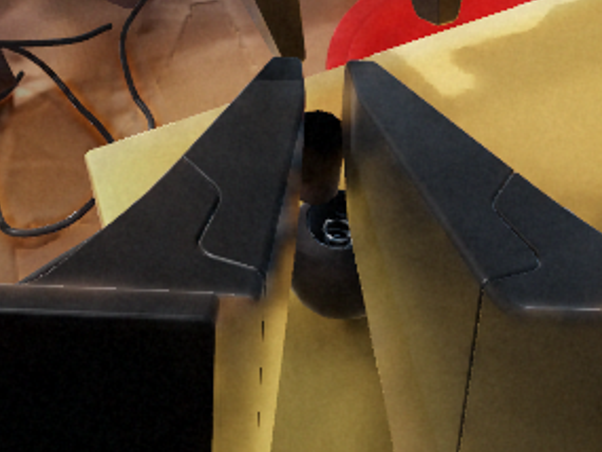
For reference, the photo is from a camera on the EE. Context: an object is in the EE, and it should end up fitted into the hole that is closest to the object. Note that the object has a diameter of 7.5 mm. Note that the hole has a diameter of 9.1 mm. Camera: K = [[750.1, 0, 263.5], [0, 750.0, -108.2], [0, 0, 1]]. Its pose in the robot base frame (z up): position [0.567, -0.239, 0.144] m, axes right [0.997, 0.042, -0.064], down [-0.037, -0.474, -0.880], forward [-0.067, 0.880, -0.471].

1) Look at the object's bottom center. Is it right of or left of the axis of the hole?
Left

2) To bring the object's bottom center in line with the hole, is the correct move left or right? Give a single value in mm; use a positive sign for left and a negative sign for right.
-3.6

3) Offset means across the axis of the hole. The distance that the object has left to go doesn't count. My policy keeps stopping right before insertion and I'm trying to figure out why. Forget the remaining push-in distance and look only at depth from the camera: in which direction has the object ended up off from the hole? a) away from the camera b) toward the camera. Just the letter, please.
a

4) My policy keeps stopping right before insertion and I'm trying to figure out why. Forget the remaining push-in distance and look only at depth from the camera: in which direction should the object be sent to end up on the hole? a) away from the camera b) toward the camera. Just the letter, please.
b

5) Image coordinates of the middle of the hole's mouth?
(339, 219)

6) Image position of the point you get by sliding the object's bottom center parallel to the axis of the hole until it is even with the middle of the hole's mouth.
(314, 196)

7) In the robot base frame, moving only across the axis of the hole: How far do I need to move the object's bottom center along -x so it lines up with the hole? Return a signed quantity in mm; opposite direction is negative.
-3.6

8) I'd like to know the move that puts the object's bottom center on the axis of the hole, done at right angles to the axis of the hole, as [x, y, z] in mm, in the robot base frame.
[3.6, -4.2, 0.0]

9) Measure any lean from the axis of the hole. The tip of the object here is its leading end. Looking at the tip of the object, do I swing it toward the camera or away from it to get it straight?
Toward

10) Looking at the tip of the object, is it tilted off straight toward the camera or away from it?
Away

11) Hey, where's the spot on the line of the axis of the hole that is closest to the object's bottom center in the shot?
(338, 207)

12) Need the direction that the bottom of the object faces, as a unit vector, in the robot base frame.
[-0.10, 0.09, -0.99]

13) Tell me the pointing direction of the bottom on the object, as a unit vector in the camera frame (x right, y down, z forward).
[-0.03, 0.83, 0.55]

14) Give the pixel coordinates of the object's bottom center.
(313, 184)

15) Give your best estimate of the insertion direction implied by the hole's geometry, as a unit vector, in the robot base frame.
[0.00, 0.00, -1.00]

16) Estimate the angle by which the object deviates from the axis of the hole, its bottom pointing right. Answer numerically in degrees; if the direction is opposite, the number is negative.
-6

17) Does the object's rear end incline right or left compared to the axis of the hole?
Right

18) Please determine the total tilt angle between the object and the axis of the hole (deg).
8
